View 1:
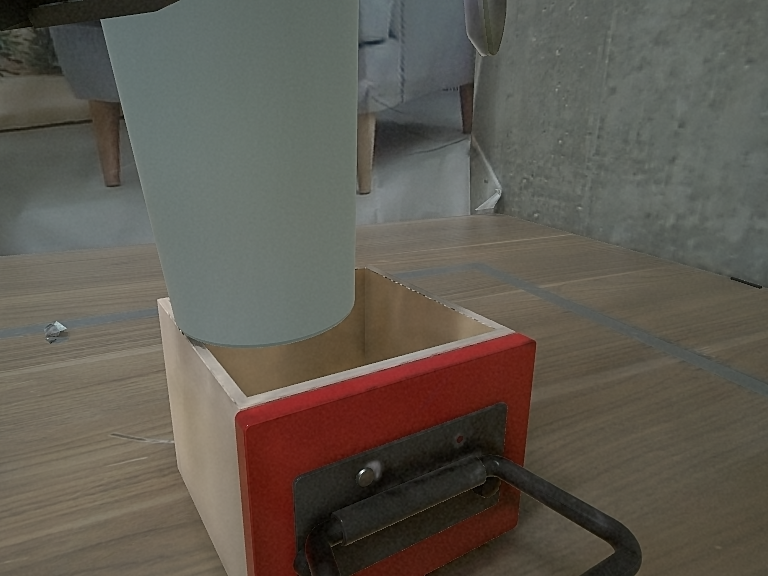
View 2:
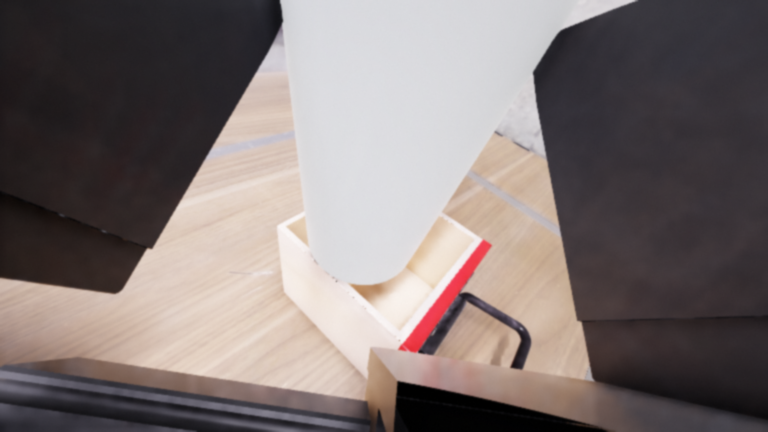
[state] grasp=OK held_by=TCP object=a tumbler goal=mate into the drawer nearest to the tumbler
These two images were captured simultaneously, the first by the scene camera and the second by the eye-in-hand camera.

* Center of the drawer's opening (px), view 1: [322, 314]
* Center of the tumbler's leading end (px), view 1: [267, 307]
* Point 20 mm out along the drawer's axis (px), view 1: [322, 269]
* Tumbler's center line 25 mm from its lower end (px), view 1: [261, 249]
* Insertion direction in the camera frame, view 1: [-0.02, 0.95, 0.32]
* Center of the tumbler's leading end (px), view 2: [361, 237]
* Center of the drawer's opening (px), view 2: [387, 233]
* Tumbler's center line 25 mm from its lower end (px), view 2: [367, 214]
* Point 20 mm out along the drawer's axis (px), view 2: [393, 214]
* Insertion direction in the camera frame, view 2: [-0.21, 0.70, 0.69]
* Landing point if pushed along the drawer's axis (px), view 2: [360, 242]
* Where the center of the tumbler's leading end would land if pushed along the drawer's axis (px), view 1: [267, 319]
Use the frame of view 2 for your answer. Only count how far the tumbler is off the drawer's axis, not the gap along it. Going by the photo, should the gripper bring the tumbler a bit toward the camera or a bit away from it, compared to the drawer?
A bit away from the camera, 15.7 mm.
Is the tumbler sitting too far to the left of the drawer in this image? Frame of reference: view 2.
Yes
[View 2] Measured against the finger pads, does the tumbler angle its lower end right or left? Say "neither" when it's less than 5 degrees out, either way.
neither
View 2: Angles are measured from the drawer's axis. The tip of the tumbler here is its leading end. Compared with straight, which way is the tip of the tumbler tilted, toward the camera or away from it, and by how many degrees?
Away from the camera, 5°
